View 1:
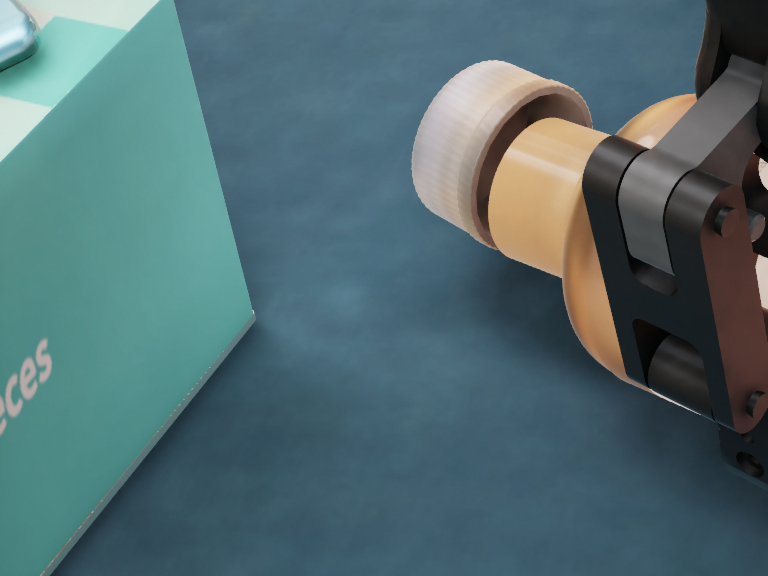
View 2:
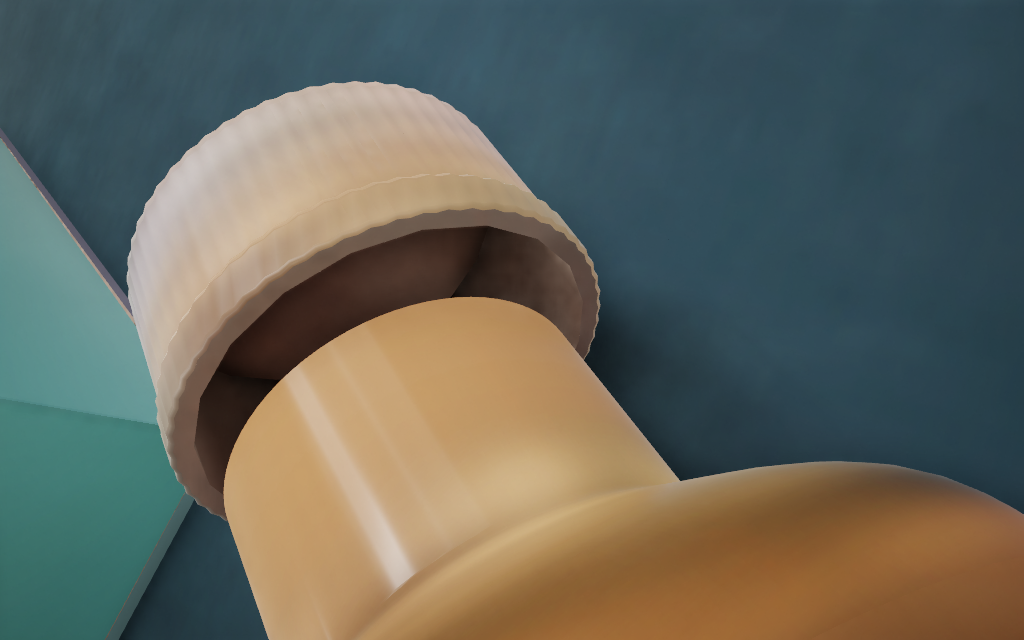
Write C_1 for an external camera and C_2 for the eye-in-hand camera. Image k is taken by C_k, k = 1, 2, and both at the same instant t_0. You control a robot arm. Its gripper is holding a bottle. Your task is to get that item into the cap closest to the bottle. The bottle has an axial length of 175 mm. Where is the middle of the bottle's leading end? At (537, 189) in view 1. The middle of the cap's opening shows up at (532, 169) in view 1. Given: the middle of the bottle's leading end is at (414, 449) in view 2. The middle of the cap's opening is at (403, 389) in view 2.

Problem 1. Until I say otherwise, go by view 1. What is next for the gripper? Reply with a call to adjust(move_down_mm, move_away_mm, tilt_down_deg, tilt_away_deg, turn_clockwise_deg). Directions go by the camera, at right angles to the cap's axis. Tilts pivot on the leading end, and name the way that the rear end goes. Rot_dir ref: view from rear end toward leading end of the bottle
adjust(-3.7, 0.5, 6, 1, 0)
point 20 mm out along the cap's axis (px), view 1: (596, 201)
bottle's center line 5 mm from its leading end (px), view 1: (554, 195)
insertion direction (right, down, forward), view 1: [-0.68, -0.40, 0.62]
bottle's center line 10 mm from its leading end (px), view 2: (460, 532)
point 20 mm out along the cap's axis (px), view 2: (502, 571)
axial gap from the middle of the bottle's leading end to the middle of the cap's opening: 4 mm
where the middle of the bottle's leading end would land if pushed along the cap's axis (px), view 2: (396, 416)
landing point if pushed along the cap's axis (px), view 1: (524, 182)
